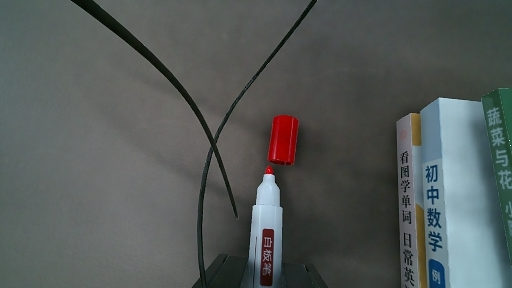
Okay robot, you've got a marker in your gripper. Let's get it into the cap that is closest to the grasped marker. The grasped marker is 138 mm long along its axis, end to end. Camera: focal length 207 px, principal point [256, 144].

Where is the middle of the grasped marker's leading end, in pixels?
[269, 166]

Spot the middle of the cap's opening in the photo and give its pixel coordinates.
[280, 162]

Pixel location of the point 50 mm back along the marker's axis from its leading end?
[265, 259]

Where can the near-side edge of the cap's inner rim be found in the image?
[281, 160]

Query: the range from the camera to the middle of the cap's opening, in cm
13.1 cm

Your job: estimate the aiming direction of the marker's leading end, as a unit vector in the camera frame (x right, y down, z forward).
[0.07, -0.91, 0.42]

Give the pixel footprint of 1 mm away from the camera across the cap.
0.3

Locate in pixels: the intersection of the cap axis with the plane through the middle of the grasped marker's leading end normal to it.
[279, 168]

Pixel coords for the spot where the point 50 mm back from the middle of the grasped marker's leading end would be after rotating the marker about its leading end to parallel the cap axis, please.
[257, 255]

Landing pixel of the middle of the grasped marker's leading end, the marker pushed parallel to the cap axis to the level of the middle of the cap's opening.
[270, 160]

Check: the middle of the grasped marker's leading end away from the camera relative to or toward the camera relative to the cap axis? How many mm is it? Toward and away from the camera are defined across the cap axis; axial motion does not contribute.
Can't tell exactly from this view: somewhere between 13.0 mm toward and 3.0 mm away. I'd look again from closer, or from another side.

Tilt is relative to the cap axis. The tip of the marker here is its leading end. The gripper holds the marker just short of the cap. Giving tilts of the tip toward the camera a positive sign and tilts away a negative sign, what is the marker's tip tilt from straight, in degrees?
-11°

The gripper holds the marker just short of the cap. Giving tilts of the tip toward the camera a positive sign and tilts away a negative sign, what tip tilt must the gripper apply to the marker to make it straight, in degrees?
+11°

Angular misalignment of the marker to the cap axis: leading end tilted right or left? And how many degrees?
Left, 5 degrees

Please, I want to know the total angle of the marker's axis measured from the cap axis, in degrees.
12 degrees
